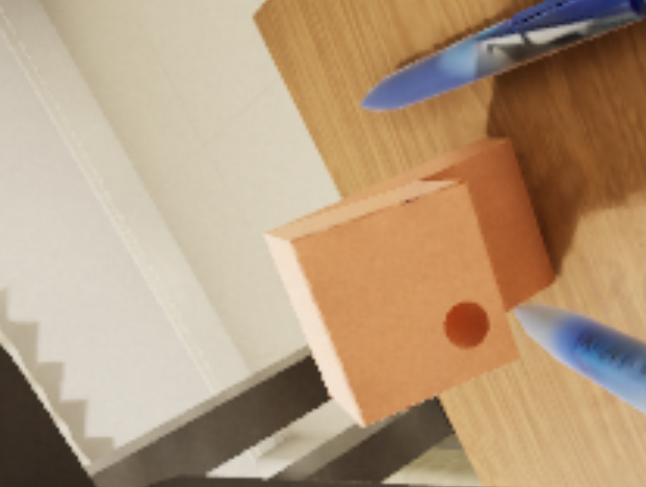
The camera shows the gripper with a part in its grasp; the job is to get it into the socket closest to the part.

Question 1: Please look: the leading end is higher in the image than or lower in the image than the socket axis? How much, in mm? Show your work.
Leading end at (518, 309), socket at (467, 325)
Gap along the axis ≈ 29.0 mm
Pushed straight in, it lands at (471, 295)
Its miss has a component of 29.1 px toward the top of the picture
Scale that way ≈ 3.97 px/mm
Offset = 29.1 / 3.97 = 7.3 mm
Final answer: 7.3 mm higher
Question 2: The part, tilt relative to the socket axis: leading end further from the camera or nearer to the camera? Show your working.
If it were straight, the part would be seen about 25° from end-on
It's seen about 21° from end-on
Its tail end leans 25 - 21 = 4° nearer to the camera, so its leading end points further from the camera
Final answer: Further
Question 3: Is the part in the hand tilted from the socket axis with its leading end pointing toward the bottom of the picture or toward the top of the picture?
Up
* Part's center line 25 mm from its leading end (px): (560, 331)
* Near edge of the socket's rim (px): (445, 318)
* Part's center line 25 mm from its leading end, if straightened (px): (571, 325)
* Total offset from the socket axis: 7.5 mm
